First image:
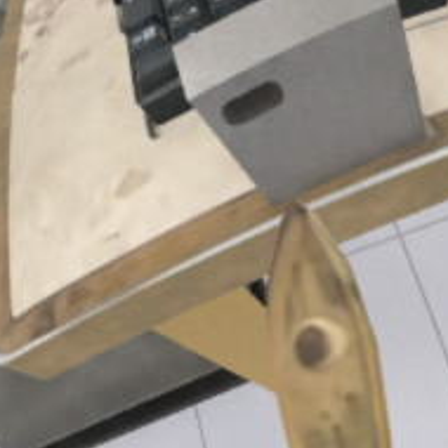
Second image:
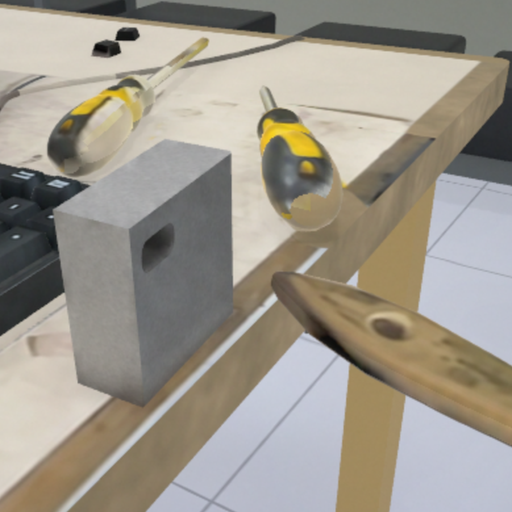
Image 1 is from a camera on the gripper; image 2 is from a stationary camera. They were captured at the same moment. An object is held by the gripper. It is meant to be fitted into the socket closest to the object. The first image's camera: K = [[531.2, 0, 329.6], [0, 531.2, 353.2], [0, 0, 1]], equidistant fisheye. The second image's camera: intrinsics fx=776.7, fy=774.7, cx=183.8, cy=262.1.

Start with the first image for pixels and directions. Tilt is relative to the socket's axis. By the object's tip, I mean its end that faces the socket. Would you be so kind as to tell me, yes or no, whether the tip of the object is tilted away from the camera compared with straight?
No
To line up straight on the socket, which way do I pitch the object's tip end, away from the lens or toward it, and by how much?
Away from the lens, 7.3°
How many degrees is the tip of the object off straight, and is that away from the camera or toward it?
7.3°, toward the camera
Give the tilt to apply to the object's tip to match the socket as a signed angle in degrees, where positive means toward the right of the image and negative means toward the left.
-10.5°
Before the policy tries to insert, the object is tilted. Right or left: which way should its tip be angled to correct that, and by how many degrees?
Left, 10.5 degrees
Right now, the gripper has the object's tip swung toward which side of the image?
Right
